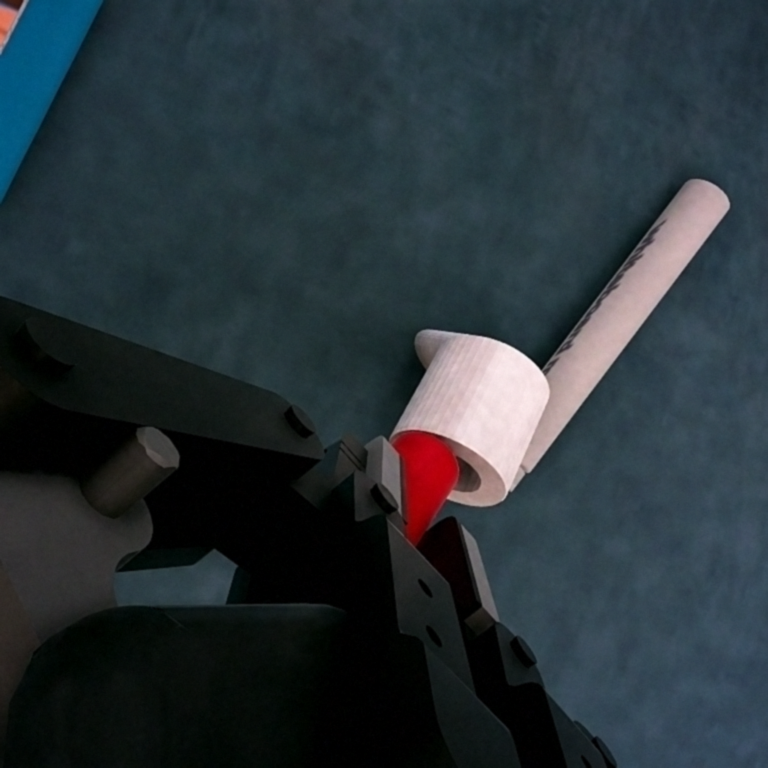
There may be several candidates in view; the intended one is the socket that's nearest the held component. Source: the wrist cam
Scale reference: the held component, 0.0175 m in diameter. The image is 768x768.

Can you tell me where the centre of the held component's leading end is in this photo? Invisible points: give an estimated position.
(426, 460)

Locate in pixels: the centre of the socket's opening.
(445, 469)

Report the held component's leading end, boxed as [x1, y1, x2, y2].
[392, 429, 460, 490]

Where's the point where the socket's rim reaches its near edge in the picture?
(454, 454)

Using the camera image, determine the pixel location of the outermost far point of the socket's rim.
(438, 484)

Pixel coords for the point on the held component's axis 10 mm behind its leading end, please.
(407, 486)

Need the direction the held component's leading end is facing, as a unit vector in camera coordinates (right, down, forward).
[0.45, -0.50, 0.74]

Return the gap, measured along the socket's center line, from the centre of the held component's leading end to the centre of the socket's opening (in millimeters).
3

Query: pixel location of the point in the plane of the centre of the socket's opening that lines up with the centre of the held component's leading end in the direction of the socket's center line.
(431, 450)

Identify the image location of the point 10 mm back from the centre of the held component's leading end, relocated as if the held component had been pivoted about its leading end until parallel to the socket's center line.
(408, 495)

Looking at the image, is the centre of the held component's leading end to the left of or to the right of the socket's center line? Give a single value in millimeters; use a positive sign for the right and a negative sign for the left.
-5

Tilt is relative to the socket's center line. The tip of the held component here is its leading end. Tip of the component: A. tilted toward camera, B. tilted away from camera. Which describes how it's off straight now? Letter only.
B

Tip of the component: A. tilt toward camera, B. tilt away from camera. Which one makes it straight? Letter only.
A

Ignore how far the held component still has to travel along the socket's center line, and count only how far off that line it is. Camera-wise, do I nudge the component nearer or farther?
farther

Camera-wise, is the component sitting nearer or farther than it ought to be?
nearer

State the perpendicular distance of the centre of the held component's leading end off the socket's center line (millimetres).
8
